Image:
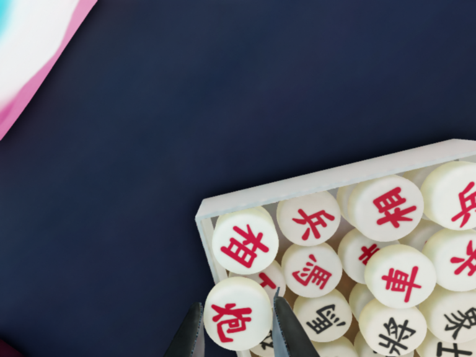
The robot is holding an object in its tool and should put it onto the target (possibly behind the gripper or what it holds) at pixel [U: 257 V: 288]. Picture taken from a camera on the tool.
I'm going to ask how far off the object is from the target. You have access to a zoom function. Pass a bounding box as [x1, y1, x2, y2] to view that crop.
[150, 187, 320, 357]
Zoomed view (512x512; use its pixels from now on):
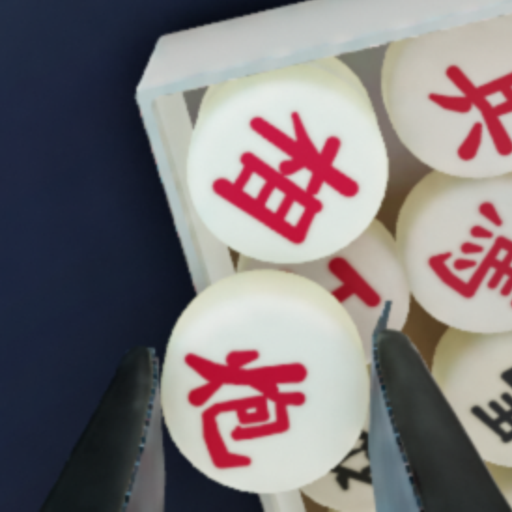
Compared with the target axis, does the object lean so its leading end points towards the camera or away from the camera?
away
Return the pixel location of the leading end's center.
(265, 357)
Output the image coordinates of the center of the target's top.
(323, 306)
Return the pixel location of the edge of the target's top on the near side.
(319, 228)
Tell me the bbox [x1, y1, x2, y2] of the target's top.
[236, 229, 410, 380]
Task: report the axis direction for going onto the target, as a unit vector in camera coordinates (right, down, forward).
[0.00, -0.23, 0.97]
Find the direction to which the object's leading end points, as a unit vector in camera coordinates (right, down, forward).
[0.00, -0.09, 1.00]
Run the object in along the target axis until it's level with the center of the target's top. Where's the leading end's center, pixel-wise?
(265, 308)
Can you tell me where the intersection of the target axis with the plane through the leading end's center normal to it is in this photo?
(329, 356)
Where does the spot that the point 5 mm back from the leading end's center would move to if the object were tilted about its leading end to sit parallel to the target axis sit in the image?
(265, 385)
